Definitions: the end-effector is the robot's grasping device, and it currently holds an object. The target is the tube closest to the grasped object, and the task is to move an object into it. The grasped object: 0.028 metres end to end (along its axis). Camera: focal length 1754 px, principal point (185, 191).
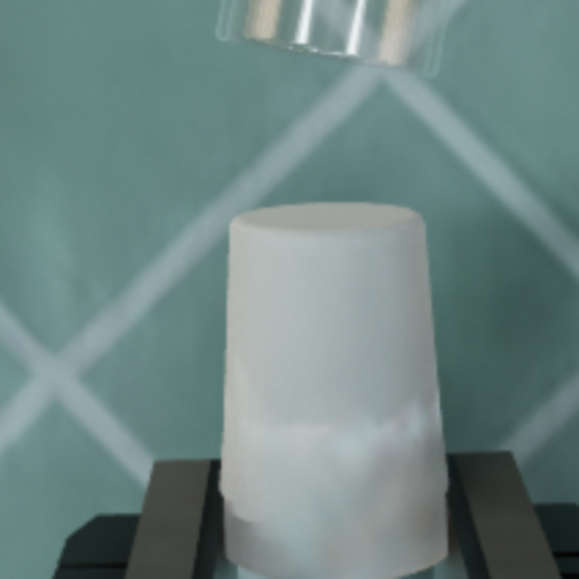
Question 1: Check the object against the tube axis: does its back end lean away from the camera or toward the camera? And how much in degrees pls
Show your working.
If it were straight, the object would be seen about 95° from end-on
It's seen about 99° from end-on
Its back end leans 99 - 95 = 4° away from the camera, so its leading end points toward the camera
So: away, 4°

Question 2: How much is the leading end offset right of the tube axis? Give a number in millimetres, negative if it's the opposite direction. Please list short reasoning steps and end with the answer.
Leading end at (326, 214), tube at (325, 57)
Gap along the axis ≈ 12.7 mm
Pushed straight in, it lands at (355, 62)
Its miss has a component of 30.2 px right
Scale that way ≈ 11.82 px/mm
Offset = 30.2 / 11.82 = 2.6 mm
So: 2.6

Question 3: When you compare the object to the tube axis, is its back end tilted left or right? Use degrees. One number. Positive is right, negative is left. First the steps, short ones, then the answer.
Leading end at (326, 214)
20 mm back along its center line: (332, 452)
If it were straight, that would be at (282, 451)
The difference has a component of 50.3 px right
At about 12.09 px/mm, that's 50.3 / 12.09 = 4.2 mm
Its back end leans asin(4.2 / 20) = 12° that way, so its leading end points left
So: 12

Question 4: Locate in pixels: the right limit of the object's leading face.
(425, 212)

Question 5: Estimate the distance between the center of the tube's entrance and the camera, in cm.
15.6 cm

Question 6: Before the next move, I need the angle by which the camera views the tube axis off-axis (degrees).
90°

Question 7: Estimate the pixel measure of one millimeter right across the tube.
11.3

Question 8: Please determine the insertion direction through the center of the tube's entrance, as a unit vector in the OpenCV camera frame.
[0.18, -0.98, -0.09]

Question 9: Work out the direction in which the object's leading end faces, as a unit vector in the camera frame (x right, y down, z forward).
[-0.04, -0.99, -0.13]

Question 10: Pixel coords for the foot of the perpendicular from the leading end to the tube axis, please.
(299, 197)
